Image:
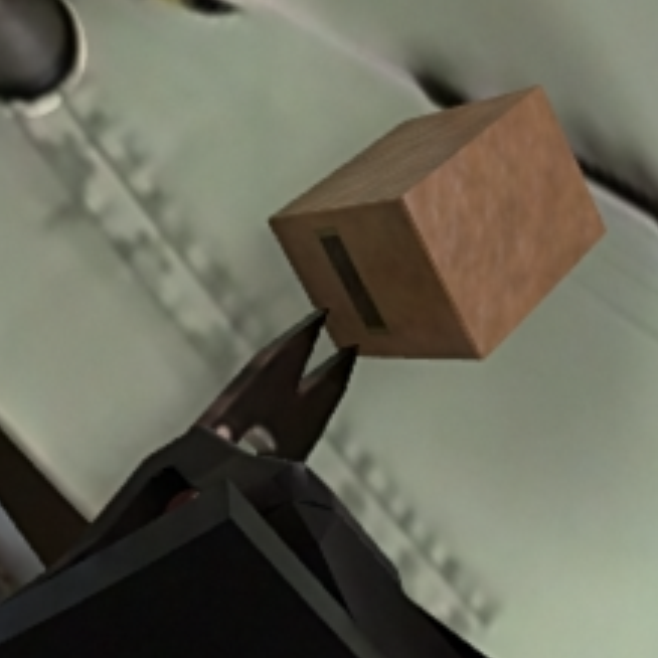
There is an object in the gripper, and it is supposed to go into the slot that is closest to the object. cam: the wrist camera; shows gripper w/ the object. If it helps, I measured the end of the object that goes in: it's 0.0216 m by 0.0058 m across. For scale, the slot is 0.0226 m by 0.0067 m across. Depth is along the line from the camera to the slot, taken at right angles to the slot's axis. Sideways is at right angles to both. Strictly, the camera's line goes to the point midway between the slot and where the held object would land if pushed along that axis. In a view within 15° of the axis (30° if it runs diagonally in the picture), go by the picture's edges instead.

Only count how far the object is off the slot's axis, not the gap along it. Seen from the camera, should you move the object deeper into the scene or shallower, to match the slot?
Shallower
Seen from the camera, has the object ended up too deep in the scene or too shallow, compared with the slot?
Too deep
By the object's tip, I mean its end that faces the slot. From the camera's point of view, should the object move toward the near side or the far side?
Toward the near side.
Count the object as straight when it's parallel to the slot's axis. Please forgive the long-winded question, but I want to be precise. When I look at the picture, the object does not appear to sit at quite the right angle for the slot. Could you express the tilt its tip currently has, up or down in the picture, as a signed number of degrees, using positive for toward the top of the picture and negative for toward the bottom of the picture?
+12°
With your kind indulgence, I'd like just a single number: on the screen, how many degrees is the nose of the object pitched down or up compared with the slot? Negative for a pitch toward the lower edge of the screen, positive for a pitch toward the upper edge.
+12°
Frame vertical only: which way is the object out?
Toward the bottom
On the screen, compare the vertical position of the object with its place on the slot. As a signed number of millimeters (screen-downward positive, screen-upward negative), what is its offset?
+5.3 mm
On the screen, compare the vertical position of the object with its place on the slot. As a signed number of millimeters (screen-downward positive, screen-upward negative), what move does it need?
-5.3 mm
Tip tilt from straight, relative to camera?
3° away from the camera.
